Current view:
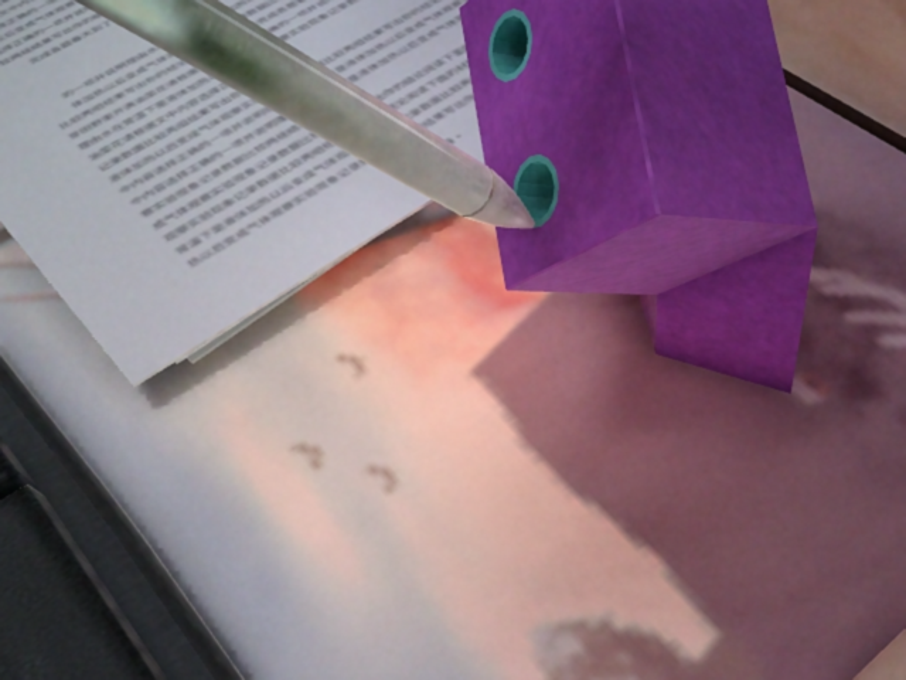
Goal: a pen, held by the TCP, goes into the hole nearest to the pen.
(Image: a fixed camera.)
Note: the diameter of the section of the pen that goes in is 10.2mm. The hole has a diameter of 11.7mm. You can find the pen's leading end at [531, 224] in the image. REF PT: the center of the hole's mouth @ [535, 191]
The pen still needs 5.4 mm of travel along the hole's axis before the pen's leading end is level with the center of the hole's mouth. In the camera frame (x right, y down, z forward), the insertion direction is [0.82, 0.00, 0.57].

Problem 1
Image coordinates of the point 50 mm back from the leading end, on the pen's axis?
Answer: [345, 115]

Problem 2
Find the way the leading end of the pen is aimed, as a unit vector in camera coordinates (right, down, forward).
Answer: [0.65, 0.29, 0.71]

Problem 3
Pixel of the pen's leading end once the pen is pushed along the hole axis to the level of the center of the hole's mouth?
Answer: [553, 226]

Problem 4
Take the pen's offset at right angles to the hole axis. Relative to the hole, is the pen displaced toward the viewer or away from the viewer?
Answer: Toward the viewer

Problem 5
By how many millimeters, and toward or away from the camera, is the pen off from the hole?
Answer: 7 mm toward the camera.

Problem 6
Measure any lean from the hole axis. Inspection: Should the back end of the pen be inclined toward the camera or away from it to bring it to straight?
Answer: The back end should be inclined 10° away from the camera.

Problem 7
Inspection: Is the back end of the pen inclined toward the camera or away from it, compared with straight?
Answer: The back end is inclined 10° toward the camera.

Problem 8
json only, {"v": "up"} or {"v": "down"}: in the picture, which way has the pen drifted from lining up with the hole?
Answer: {"v": "down"}

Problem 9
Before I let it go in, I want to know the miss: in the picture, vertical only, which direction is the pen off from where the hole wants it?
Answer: Down
